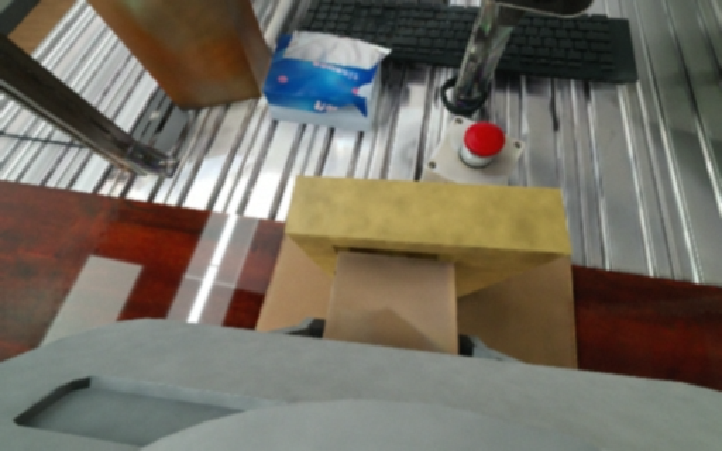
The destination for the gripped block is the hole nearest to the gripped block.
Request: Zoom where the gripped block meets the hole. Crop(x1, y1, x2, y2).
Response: crop(280, 140, 520, 380)
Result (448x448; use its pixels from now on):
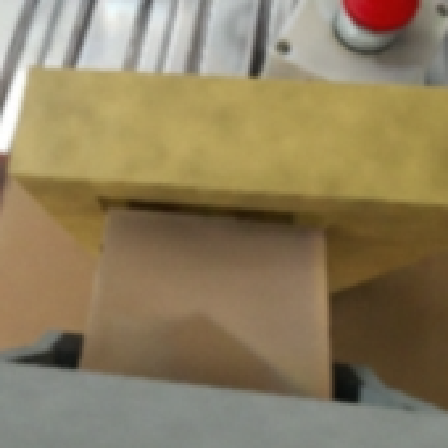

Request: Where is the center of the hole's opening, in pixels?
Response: [209, 232]

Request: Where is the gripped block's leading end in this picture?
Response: [209, 250]

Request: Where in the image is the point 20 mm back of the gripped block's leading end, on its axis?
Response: [204, 314]

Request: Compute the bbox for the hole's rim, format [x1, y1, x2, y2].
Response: [95, 196, 340, 258]

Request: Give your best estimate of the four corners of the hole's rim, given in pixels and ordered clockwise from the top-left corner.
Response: [95, 196], [340, 215], [291, 258], [123, 244]

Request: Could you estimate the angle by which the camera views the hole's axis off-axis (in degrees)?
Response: 77

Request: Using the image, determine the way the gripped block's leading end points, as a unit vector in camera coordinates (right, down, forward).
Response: [0.13, -0.87, 0.47]

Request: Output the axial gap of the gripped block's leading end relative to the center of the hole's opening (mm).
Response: 4.7

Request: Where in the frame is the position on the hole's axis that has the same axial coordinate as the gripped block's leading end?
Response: [208, 247]

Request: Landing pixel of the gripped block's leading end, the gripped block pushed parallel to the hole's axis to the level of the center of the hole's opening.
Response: [210, 236]

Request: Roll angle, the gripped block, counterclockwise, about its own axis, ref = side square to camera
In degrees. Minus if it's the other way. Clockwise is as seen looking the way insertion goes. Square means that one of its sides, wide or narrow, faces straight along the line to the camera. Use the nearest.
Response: -1

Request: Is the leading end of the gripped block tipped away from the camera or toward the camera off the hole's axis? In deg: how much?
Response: 8 deg away

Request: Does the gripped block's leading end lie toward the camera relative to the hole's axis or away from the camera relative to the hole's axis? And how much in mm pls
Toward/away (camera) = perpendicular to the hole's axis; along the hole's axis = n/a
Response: Unclear from this view: probably between 1.0 mm toward and 15.0 mm away. I'd look again from closer, or from another side.
